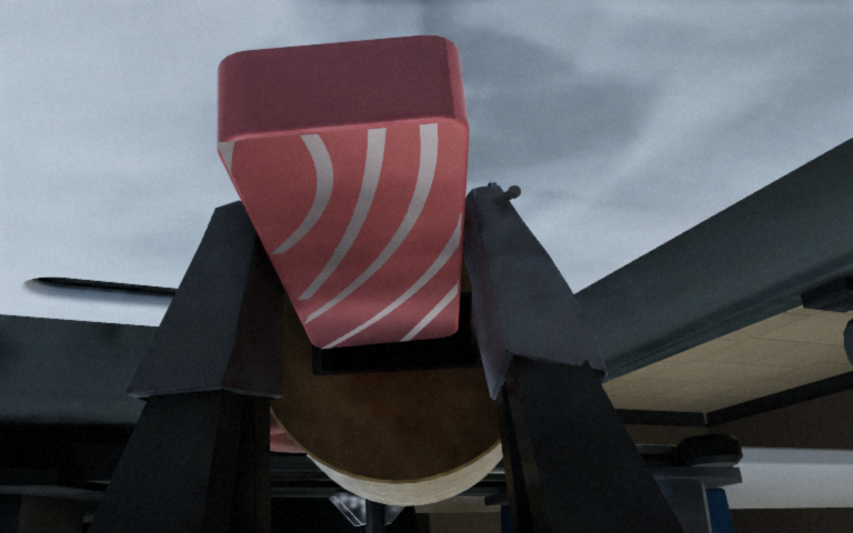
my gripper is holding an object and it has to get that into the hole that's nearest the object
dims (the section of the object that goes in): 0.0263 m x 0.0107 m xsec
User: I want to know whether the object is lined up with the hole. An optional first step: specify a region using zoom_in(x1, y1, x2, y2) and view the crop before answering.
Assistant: zoom_in(190, 30, 650, 490)
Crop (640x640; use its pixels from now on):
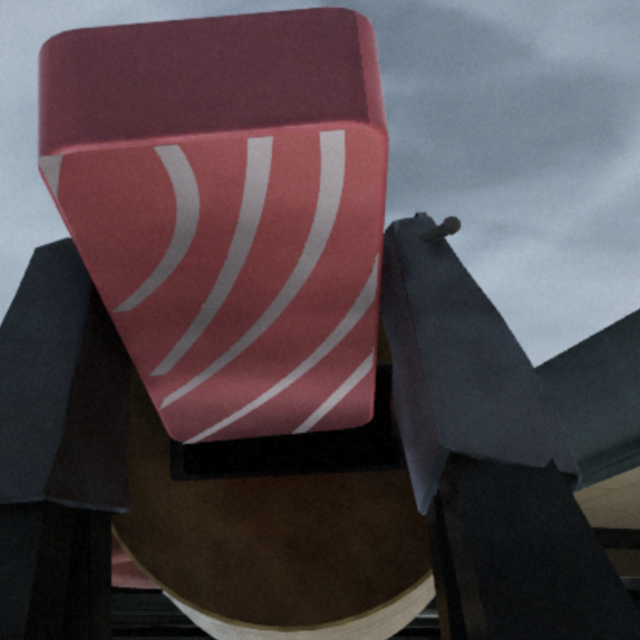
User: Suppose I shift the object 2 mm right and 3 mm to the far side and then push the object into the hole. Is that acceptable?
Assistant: Not yet. That move goes the wrong way. Roll the object 3 degrees clockwise, as seen from its back end. Move the object 2 mm right and 3 mm to the near side. Then slide it straight in.
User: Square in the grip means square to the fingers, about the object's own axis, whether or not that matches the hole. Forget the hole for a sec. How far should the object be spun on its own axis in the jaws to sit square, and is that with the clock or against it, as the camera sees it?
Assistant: 2 degrees with the clock
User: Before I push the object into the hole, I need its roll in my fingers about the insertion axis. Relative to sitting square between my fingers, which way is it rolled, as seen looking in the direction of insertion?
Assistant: Counterclockwise
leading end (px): x=270, y=398
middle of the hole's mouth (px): x=290, y=421
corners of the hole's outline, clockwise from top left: x=183, y=380, x=394, y=370, x=400, y=463, x=183, y=475
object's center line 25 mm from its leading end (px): x=256, y=328
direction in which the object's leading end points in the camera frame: [0.02, 0.37, 0.93]
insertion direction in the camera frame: [0.02, 0.36, 0.93]
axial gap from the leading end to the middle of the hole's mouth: 3 mm
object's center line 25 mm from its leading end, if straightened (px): x=255, y=331
